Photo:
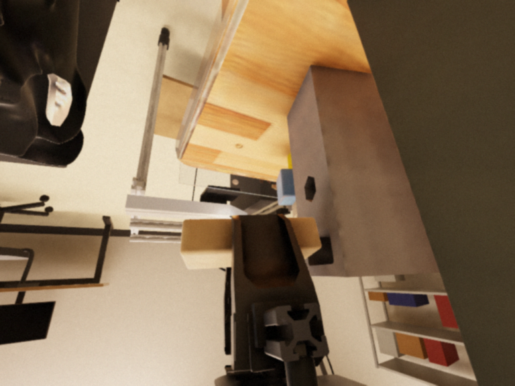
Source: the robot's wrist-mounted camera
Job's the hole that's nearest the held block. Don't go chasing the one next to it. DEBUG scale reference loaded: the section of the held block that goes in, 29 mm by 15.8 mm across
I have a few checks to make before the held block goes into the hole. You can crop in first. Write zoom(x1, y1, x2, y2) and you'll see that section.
zoom(130, 106, 410, 386)
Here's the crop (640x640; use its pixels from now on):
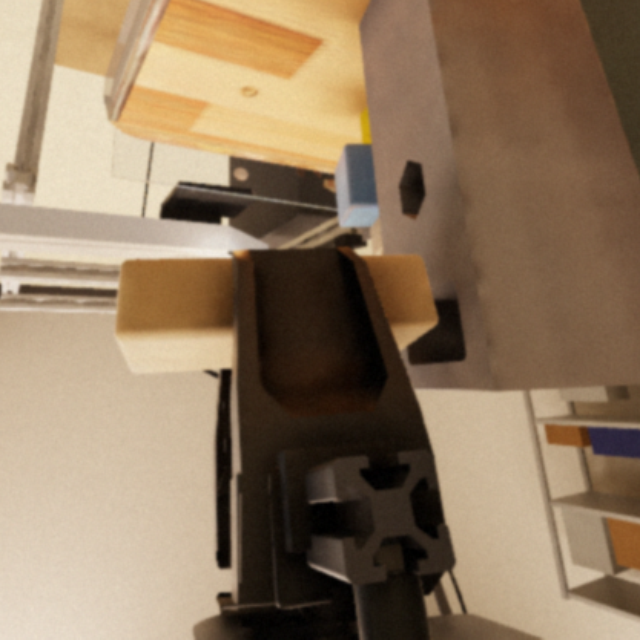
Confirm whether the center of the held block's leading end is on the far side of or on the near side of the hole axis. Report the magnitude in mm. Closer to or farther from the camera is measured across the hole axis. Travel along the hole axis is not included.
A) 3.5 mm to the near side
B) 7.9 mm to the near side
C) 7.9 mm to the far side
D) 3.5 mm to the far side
B
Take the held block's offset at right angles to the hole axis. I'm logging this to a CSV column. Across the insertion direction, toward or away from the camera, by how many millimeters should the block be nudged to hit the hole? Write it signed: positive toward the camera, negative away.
-7.9
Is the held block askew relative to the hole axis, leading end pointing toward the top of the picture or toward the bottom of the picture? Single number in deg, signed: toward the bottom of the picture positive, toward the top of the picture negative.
-1
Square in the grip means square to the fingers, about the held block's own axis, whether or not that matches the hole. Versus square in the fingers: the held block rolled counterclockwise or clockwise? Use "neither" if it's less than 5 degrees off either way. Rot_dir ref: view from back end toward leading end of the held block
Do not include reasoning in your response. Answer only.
neither
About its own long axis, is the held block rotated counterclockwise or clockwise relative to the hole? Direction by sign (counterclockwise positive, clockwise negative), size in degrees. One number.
11
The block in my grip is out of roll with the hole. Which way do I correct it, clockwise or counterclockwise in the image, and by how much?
Clockwise, by 11°.
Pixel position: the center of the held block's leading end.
[407, 309]
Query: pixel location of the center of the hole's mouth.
[429, 326]
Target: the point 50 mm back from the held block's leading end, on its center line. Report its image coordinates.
[183, 317]
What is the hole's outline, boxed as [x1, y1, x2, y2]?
[401, 278, 467, 365]
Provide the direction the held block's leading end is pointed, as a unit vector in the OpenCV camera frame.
[0.98, 0.01, 0.19]
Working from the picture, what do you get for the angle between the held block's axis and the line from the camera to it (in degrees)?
66 degrees
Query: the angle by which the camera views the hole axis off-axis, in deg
64 degrees
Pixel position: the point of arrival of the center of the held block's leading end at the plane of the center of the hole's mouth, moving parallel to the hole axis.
[443, 309]
